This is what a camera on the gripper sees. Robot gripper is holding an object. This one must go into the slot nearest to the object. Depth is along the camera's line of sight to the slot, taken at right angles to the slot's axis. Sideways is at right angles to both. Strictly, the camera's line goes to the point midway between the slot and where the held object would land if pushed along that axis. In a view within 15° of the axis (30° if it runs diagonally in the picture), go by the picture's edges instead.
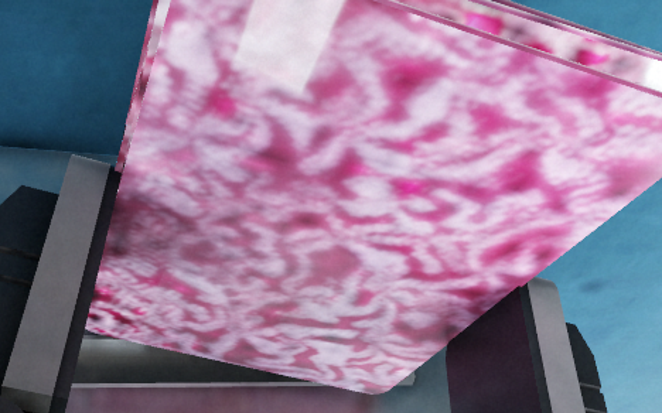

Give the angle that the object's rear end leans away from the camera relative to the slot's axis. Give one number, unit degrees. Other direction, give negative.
-7

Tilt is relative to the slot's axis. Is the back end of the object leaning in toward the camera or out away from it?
toward

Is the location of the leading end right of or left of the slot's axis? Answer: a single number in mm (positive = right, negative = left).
0

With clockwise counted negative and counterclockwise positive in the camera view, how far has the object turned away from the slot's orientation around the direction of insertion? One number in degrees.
-13°

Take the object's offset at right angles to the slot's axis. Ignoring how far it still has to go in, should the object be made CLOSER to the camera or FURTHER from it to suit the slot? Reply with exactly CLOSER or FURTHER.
CLOSER

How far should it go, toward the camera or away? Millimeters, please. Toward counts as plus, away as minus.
+2 mm

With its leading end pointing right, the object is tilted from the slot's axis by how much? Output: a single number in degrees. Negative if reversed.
-4
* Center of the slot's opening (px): (231, 361)
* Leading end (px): (238, 350)
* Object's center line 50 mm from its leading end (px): (335, 211)
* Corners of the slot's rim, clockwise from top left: (56, 338), (378, 341), (388, 381), (56, 383)
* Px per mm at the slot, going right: 5.4
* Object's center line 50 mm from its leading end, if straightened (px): (326, 171)
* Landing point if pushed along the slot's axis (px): (236, 355)
